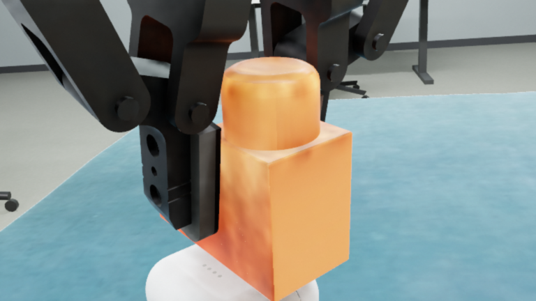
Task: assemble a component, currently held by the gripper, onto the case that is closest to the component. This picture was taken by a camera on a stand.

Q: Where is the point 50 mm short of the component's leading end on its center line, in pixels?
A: (237, 87)
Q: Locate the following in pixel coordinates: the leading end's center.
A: (247, 236)
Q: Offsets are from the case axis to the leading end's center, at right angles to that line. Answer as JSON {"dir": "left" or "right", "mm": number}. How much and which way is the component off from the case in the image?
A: {"dir": "right", "mm": 7.3}
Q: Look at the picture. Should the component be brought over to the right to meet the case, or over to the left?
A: left
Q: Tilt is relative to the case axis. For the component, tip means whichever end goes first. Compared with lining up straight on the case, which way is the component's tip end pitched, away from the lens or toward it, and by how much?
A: Away from the lens, 5°
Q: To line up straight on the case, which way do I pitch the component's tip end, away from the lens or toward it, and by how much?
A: Toward the lens, 5°
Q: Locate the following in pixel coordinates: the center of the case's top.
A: (227, 263)
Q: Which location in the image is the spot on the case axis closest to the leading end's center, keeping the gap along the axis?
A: (224, 238)
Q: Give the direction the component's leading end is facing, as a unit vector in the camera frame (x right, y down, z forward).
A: [0.04, 0.91, 0.40]
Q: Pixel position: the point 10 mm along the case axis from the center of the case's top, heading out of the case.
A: (224, 236)
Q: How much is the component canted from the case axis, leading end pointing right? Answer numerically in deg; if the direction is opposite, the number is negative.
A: -2
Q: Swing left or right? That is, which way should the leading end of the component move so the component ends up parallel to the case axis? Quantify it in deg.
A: right, 2 deg
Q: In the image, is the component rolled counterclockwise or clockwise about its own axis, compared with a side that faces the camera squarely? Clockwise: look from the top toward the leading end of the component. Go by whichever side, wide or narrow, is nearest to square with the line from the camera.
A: counterclockwise
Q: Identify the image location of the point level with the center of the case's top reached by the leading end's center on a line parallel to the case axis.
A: (249, 262)
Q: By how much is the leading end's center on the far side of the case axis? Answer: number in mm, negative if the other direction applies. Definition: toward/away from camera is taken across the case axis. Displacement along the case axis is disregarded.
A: -1.0
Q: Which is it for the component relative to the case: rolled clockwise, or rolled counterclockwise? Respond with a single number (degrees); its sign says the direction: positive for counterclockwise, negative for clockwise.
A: 0
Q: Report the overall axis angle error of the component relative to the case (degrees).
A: 5 deg
